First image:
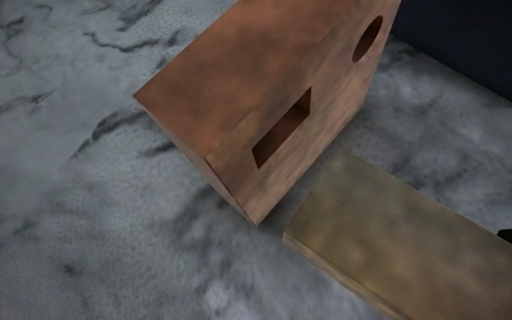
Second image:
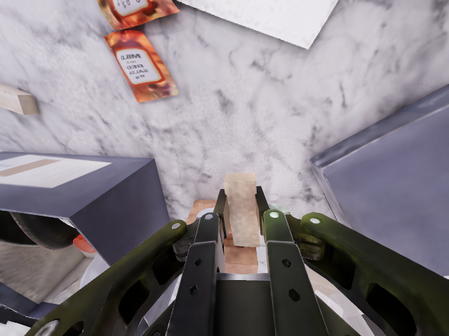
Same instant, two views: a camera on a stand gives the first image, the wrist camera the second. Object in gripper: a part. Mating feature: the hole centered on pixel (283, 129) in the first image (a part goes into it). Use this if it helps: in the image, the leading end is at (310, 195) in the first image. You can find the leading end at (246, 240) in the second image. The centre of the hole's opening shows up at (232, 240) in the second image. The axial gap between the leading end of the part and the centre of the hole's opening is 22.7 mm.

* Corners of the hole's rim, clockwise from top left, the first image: (311, 85), (309, 114), (258, 169), (251, 149)
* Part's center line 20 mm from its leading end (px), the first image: (383, 242)
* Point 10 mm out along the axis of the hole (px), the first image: (307, 147)
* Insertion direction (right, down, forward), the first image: [-0.73, -0.59, 0.34]
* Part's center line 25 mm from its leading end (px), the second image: (244, 222)
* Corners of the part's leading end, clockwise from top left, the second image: (235, 233), (259, 234), (259, 247), (234, 245)
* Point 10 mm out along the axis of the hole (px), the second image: (232, 234)
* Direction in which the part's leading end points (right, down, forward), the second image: [0.15, 0.90, 0.41]
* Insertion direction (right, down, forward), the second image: [0.04, 0.89, 0.45]
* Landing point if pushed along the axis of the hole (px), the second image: (246, 253)
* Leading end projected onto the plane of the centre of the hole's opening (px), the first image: (245, 144)
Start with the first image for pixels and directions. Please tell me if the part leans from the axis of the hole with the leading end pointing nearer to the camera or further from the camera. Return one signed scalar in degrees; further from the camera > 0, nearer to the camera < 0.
-4.0
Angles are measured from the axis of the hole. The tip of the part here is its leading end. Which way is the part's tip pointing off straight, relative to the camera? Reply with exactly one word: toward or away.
toward
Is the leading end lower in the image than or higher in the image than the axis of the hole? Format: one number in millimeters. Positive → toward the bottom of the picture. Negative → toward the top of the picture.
10
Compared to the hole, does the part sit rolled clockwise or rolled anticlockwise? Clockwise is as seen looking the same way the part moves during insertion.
Clockwise
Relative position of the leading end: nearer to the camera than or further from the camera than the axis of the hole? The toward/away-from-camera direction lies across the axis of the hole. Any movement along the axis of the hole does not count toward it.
Nearer
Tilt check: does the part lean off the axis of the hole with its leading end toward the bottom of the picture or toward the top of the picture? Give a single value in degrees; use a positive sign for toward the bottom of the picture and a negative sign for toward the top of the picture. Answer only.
5.6
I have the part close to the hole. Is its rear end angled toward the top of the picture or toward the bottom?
Top
